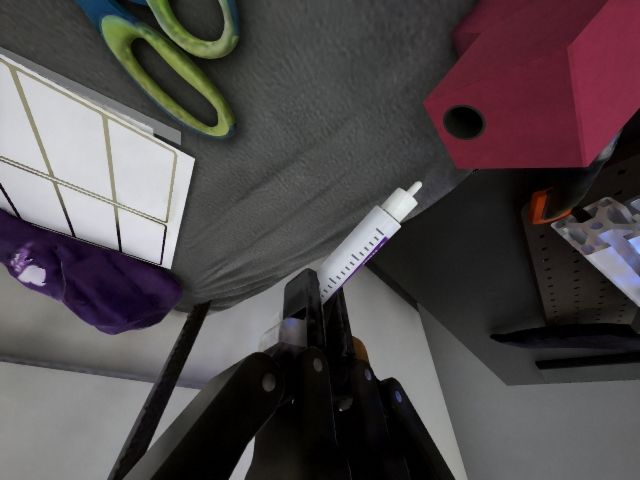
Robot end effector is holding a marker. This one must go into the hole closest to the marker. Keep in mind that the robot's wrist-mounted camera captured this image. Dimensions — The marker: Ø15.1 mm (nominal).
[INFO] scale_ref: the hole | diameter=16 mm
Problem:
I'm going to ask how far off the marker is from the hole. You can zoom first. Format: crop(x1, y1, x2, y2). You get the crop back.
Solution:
crop(330, 90, 550, 310)
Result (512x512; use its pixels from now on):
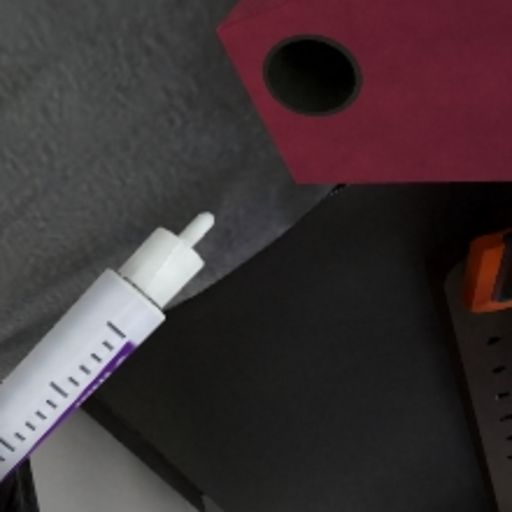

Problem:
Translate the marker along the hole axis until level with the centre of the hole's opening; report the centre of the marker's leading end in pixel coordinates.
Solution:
(321, 84)

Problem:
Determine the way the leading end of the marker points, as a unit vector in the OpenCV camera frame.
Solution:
[0.64, -0.73, -0.25]

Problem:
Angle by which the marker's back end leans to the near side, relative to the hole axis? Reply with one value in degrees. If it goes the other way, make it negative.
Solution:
-12.4

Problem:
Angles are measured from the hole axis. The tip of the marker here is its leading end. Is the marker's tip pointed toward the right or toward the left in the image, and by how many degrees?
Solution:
Toward the right, 3.2°

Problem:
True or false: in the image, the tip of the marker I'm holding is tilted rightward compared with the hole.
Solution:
True

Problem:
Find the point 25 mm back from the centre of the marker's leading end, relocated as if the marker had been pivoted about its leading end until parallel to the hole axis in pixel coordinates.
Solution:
(125, 315)

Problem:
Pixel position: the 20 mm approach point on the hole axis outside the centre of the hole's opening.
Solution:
(239, 159)

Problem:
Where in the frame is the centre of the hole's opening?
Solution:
(308, 78)

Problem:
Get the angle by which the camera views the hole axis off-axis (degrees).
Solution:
49.6

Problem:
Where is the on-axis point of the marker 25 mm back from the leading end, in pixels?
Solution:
(117, 312)

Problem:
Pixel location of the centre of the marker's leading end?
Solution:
(211, 214)

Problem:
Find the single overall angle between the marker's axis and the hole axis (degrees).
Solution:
12.9
